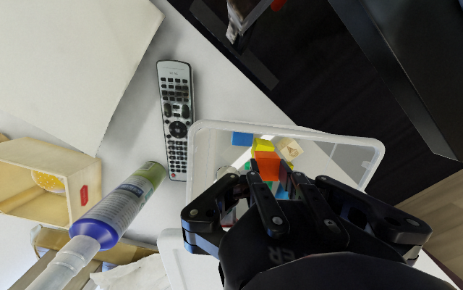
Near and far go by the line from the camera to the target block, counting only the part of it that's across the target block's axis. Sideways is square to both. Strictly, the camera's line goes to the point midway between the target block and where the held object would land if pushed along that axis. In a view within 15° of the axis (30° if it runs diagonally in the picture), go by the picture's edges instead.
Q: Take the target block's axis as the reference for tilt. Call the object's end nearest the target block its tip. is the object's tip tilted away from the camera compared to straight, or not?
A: yes

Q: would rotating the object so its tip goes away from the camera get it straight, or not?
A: no

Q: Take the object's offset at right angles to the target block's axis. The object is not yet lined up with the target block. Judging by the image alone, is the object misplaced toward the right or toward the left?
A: Toward the left

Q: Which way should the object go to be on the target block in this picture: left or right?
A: right

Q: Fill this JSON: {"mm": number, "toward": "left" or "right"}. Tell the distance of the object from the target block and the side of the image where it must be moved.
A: {"mm": 4.4, "toward": "right"}

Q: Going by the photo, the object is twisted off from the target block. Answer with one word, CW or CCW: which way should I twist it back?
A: CW

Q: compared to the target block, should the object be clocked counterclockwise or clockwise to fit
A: clockwise

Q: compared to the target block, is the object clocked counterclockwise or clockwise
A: counterclockwise

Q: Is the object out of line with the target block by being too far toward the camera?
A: Yes

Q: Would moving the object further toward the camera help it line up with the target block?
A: No
